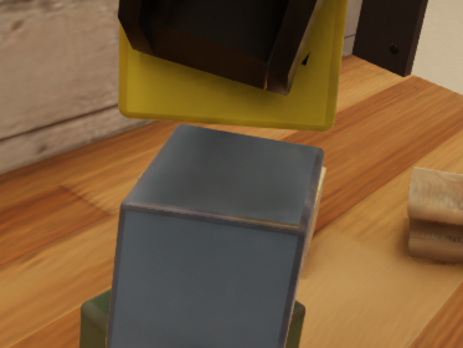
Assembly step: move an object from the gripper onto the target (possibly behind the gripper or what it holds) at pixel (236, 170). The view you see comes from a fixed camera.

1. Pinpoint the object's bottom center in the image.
[242, 93]
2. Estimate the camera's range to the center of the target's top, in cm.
12.7 cm
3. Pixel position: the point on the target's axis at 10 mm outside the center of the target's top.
[243, 121]
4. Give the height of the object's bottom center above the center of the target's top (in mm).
18 mm
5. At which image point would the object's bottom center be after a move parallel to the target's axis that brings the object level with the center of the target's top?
[228, 188]
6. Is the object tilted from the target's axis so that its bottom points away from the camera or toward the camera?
toward
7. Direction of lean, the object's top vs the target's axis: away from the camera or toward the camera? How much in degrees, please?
away, 5°
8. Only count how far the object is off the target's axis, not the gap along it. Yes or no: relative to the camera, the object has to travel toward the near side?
No
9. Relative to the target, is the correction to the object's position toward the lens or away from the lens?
Away from the lens
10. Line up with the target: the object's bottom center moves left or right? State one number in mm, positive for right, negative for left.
1
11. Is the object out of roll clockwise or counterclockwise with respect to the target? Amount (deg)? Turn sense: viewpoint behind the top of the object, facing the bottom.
counterclockwise, 4°
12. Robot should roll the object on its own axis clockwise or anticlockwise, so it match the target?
clockwise
